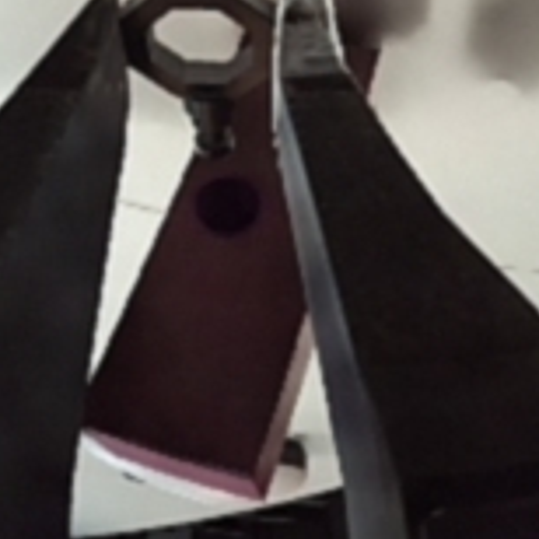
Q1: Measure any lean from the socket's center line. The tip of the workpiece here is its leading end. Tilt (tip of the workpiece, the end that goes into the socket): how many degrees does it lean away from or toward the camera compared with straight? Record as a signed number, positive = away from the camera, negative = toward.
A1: -6°
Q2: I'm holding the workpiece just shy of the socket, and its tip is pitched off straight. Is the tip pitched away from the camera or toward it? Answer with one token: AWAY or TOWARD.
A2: TOWARD
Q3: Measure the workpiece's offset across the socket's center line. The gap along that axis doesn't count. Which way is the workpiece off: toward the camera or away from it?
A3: Away from the camera, 7 mm.
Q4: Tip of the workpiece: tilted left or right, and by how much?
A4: Left by 2°
